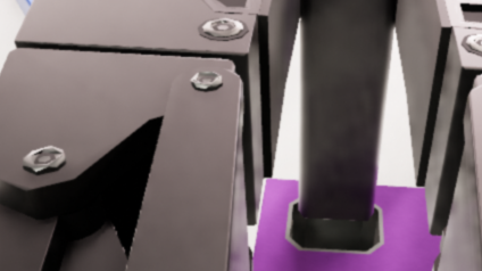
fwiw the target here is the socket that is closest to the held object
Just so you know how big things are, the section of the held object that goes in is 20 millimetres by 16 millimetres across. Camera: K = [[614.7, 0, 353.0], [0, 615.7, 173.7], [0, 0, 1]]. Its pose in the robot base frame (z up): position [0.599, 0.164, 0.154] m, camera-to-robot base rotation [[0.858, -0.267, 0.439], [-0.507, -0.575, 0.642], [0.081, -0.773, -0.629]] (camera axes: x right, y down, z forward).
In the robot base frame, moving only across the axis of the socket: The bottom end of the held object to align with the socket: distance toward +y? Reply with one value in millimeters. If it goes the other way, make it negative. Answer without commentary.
-4.1
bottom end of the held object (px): (336, 207)
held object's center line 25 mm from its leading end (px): (340, 132)
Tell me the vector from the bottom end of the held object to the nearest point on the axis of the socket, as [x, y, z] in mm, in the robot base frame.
[-2.4, -4.1, 0.0]
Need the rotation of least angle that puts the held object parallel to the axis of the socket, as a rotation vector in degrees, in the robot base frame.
[1, 1, 0]
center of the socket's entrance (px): (335, 223)
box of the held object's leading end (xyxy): [303, 190, 367, 225]
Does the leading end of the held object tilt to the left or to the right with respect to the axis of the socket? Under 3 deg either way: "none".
none
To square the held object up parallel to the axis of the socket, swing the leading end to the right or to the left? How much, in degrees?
1 deg left
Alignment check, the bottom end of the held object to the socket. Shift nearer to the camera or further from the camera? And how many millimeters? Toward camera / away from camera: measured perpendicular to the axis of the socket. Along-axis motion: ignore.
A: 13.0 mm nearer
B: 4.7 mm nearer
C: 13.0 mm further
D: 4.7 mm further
B
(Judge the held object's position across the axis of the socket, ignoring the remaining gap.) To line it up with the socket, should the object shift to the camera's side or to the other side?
the camera's side
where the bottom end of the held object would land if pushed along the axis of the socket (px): (335, 211)
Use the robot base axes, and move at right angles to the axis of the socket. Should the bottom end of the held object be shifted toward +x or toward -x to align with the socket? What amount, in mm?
2.4 mm -x
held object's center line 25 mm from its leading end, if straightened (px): (342, 133)
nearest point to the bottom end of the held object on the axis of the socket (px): (335, 219)
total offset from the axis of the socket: 4.7 mm
